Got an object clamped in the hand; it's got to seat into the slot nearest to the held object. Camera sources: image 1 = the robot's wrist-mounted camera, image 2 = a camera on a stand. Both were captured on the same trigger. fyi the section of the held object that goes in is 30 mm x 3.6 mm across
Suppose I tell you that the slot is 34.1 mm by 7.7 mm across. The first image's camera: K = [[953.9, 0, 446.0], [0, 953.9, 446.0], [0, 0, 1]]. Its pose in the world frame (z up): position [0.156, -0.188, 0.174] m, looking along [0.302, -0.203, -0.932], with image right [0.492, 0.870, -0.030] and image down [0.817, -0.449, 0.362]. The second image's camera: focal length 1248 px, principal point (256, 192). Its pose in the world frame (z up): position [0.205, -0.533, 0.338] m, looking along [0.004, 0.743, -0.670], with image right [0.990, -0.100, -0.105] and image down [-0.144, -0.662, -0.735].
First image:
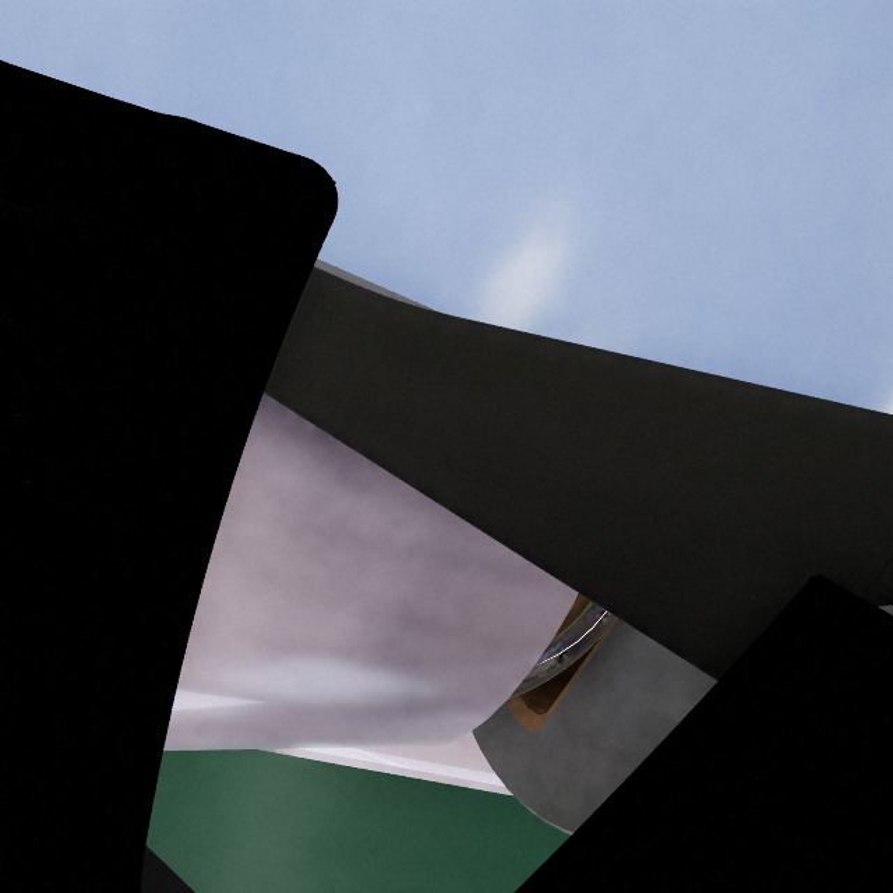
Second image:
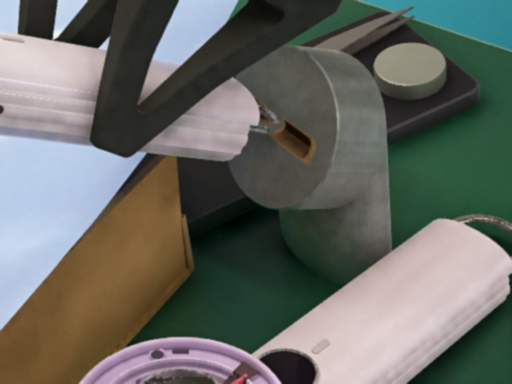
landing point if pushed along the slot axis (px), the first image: (618, 608)
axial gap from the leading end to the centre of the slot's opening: 0.6 mm

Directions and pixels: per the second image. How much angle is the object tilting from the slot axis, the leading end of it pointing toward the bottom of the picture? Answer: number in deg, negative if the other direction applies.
4

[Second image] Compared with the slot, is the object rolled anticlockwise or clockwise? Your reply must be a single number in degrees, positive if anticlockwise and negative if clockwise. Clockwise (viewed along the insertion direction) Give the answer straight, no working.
2

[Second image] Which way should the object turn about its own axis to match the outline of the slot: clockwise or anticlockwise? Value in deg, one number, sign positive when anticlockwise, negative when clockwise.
-2
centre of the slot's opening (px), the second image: (277, 127)
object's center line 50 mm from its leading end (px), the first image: (270, 559)
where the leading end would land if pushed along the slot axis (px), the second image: (276, 115)
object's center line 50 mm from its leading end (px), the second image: (159, 97)

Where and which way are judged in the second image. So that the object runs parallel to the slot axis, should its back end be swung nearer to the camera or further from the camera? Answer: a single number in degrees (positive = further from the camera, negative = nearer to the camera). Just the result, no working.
-1
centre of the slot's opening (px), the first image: (593, 602)
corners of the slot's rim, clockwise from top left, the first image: (649, 475), (689, 514), (538, 723), (509, 680)
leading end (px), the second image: (275, 115)

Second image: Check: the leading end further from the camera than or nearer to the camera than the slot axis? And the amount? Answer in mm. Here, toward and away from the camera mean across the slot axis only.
further, 0.5 mm
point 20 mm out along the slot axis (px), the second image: (233, 125)
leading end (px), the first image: (615, 607)

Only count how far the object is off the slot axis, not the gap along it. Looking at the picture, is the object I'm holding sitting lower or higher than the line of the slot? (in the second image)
higher

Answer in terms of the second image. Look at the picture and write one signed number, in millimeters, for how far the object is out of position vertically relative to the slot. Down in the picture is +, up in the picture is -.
-4.0 mm
